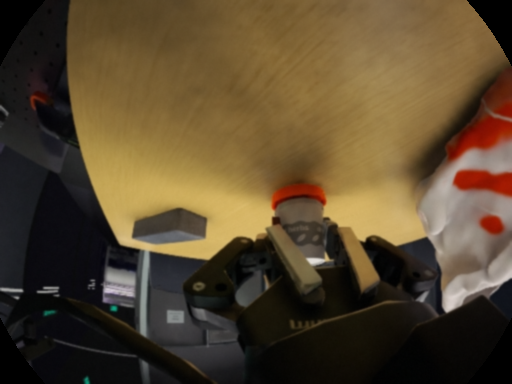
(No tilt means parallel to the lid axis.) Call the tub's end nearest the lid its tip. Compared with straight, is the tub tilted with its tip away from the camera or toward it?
It's tilted with its tip away from the camera.
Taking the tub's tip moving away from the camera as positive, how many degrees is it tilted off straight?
6.9°
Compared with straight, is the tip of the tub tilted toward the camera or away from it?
The tip is tilted 6.9° away from the camera.
